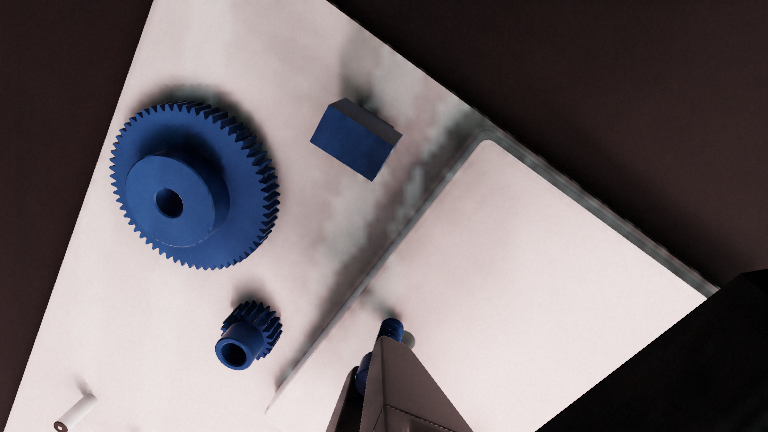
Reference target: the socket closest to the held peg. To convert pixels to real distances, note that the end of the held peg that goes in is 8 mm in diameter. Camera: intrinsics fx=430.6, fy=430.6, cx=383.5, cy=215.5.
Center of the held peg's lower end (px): (392, 327)
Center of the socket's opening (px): (402, 340)
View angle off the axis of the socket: 39°
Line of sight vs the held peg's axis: 38°
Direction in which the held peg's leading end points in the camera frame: [0.19, -0.37, 0.91]
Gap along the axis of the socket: 2.8 mm
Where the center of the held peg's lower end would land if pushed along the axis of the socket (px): (393, 322)
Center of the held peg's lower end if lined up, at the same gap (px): (401, 345)
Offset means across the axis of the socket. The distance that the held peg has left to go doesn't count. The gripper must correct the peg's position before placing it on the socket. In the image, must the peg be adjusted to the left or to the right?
To the right
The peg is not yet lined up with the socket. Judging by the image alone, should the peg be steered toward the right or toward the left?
Toward the right
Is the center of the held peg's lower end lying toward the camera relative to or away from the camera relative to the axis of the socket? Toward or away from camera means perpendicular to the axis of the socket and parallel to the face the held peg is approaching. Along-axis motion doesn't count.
Toward
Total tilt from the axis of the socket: 0°
